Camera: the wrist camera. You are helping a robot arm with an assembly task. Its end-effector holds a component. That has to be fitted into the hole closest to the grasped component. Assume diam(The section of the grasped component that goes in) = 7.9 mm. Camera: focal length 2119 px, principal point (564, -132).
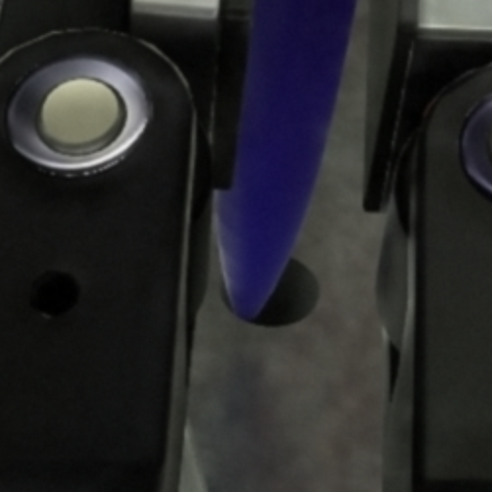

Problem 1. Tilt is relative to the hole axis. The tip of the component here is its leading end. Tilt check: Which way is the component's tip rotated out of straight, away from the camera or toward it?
The tip is rotated 13° away from the camera.
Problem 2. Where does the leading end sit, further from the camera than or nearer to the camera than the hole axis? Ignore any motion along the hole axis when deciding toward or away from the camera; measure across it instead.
nearer
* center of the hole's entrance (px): (269, 289)
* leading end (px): (246, 309)
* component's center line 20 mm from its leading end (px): (263, 192)
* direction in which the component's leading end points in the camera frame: [-0.18, 0.67, 0.72]
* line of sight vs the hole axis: 44 degrees
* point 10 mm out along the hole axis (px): (281, 215)
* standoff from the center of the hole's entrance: 3 mm
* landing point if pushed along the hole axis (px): (243, 330)
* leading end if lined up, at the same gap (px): (273, 267)
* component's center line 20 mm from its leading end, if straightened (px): (269, 153)
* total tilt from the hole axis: 13 degrees
